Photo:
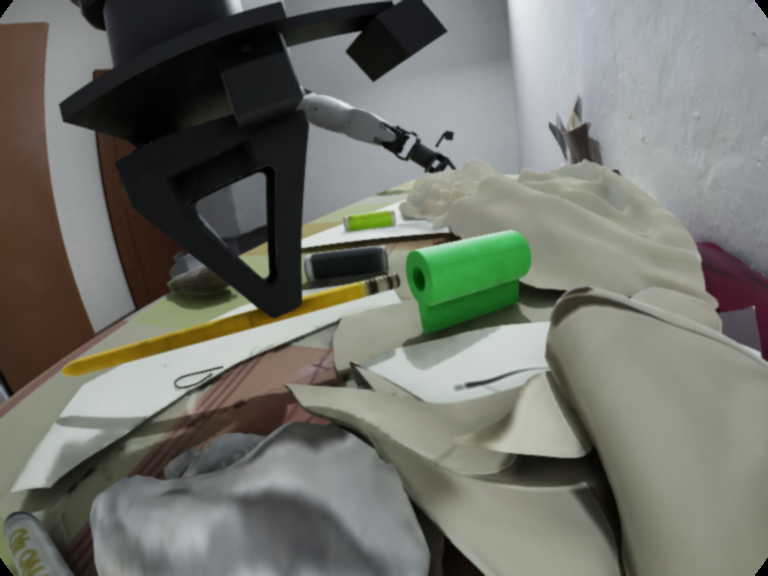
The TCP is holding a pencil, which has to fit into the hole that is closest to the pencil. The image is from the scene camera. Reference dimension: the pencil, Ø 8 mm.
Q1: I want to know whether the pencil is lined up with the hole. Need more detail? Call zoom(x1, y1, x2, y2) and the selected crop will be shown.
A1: zoom(340, 230, 450, 340)
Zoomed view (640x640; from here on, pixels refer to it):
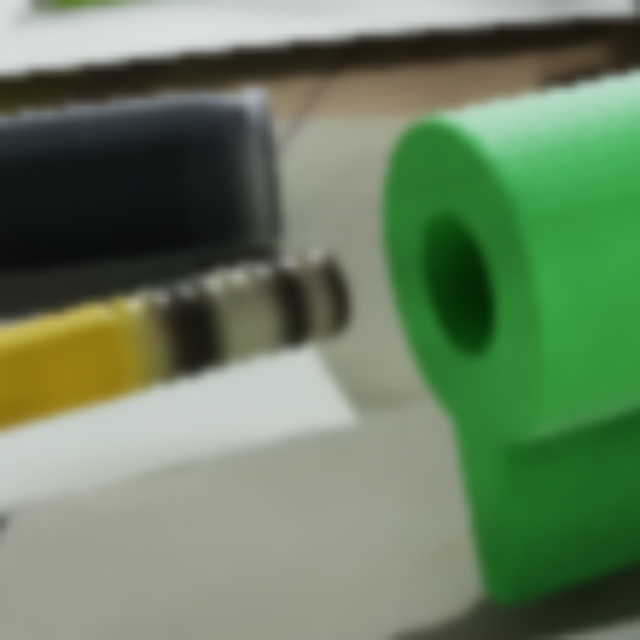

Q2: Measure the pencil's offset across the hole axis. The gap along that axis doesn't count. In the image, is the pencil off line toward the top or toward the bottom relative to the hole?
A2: Toward the top

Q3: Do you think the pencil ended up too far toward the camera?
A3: No

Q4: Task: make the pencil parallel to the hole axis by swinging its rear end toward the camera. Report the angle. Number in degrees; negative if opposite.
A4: +1
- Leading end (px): [332, 290]
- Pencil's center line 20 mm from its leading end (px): [105, 352]
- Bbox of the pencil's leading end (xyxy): [312, 244, 353, 336]
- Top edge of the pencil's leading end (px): [319, 244]
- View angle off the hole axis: 65 deg
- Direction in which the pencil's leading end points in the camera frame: [0.92, -0.25, 0.31]
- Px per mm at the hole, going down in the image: 12.1
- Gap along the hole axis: 9 mm
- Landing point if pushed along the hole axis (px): [429, 266]
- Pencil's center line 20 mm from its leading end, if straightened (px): [105, 348]
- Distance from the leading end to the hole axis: 5 mm
